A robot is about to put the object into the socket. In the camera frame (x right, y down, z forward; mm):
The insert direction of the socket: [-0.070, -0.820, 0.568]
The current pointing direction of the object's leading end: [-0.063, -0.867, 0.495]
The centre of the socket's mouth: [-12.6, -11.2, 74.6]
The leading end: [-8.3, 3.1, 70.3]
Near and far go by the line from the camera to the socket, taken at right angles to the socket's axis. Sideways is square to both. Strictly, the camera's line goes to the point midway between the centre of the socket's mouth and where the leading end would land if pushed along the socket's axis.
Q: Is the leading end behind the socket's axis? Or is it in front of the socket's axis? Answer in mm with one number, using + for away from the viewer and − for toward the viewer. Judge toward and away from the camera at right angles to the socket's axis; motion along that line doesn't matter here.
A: 4

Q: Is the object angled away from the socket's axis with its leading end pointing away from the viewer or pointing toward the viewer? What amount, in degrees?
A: 5 degrees toward

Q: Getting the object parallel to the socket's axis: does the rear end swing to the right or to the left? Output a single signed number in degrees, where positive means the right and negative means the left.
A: 0

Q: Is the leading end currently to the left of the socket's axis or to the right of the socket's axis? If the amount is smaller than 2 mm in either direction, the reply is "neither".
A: Right
